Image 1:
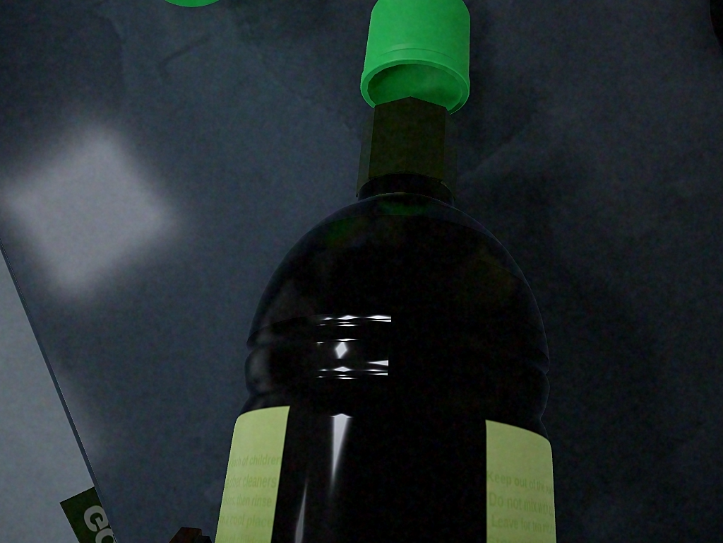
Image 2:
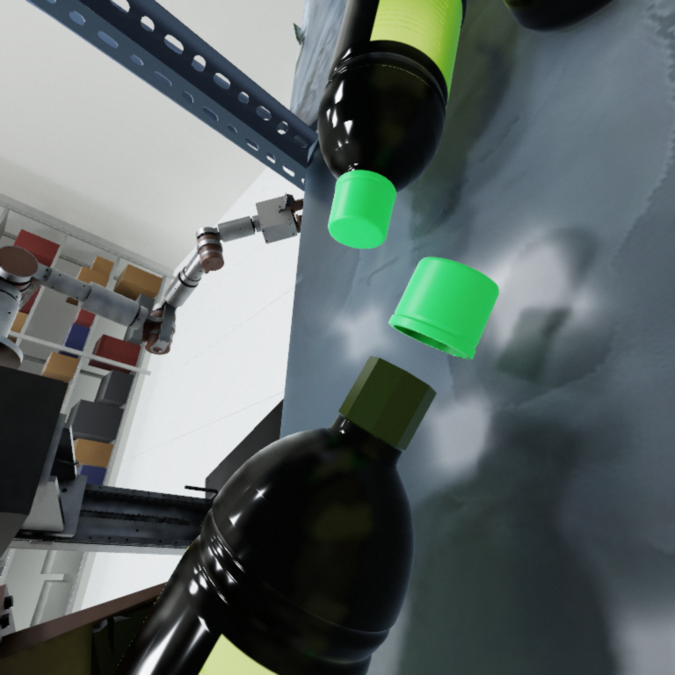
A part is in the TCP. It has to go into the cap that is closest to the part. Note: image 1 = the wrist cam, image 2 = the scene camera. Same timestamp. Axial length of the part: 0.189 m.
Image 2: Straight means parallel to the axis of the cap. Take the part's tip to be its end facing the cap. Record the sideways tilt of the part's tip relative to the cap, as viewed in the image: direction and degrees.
Right, 4°
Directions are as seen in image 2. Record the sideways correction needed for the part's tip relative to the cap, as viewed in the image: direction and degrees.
Left, 4°
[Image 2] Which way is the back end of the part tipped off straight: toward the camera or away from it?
The back end is tipped toward the camera.
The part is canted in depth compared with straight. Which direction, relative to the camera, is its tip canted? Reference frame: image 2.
Away from the camera
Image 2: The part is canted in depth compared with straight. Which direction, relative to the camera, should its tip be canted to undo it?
Toward the camera
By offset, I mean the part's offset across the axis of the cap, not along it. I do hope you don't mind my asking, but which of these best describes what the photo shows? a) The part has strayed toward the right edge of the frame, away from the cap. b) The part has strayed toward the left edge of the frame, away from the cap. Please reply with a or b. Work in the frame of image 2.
b
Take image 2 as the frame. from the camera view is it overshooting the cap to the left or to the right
to the left
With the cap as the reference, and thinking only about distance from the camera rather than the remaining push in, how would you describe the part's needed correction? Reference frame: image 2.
Further from the camera
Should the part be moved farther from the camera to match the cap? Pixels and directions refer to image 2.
Yes
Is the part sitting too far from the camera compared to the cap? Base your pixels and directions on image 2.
No
